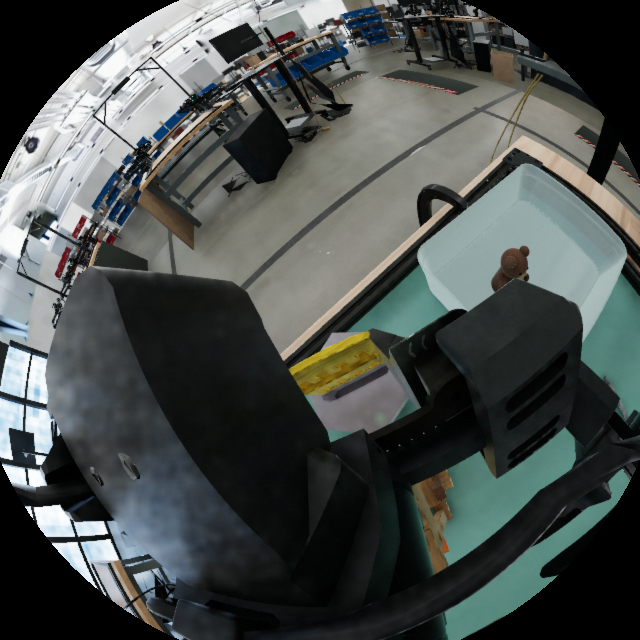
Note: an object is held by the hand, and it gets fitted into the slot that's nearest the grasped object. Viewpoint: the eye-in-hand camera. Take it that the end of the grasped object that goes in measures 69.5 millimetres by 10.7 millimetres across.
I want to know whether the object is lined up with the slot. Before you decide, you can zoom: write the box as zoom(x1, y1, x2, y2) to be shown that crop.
zoom(280, 320, 410, 450)
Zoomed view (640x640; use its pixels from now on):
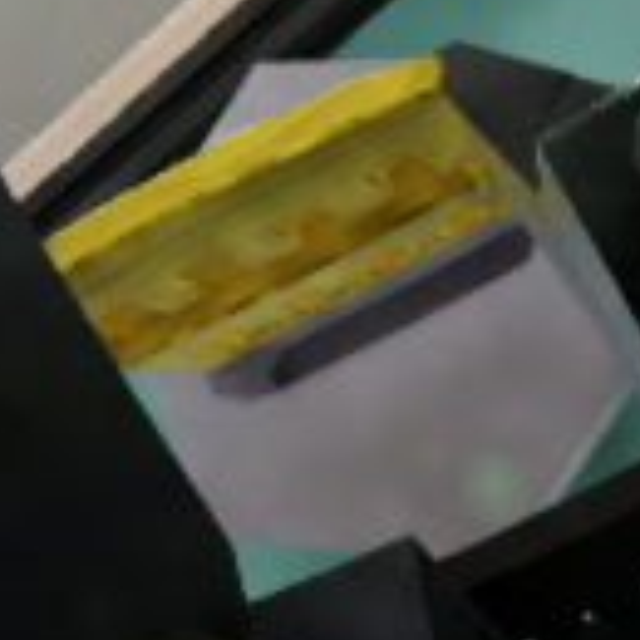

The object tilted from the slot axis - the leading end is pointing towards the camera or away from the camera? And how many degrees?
1° away

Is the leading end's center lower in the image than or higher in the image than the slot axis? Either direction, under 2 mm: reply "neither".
higher

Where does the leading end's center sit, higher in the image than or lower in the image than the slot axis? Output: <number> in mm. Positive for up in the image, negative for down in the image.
4.5

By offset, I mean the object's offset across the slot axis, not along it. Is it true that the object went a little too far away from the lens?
No

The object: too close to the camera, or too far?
Too close

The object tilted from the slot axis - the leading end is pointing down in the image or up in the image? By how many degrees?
0°
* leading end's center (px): (364, 278)
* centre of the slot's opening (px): (368, 304)
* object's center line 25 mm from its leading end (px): (325, 264)
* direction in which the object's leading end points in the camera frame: [0.39, 0.31, 0.87]
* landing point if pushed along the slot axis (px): (384, 285)
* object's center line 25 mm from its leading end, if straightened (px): (321, 264)
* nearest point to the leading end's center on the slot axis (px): (346, 298)
